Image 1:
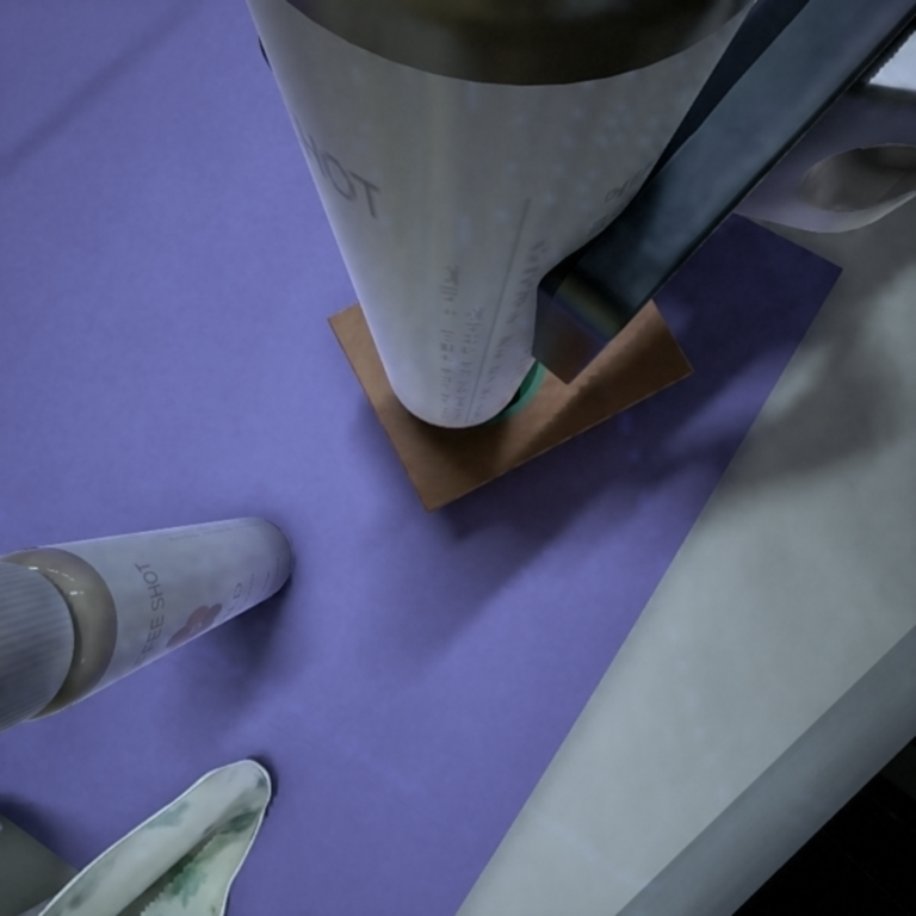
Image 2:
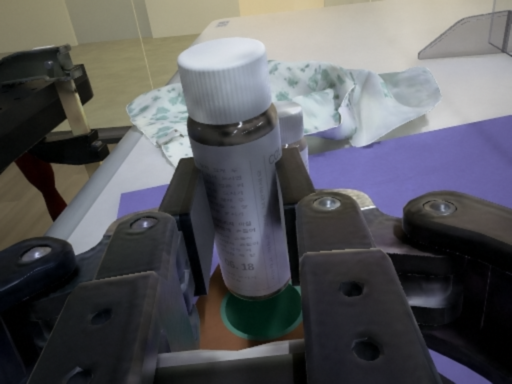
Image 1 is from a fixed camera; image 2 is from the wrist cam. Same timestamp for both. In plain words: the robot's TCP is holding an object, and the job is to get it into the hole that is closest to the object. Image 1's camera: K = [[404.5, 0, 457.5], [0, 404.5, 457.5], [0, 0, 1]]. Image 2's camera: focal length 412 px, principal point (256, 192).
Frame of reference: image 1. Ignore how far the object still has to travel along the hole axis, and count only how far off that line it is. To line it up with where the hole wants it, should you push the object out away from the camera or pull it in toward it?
Push out

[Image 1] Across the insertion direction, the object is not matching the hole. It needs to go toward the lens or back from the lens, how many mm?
Back from the lens, 4.9 mm.

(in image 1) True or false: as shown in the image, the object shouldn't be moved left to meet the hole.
True

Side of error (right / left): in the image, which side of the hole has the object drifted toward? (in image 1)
Left

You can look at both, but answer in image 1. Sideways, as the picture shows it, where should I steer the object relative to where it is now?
Further right

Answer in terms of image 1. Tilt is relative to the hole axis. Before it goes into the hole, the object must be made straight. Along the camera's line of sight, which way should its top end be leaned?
Toward the camera

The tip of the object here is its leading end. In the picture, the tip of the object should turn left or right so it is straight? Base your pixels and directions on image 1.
right

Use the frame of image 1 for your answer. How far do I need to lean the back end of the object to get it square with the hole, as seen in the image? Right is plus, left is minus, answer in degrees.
-4.6°

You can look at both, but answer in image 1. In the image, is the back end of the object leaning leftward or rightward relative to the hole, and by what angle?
Rightward, 4.6°
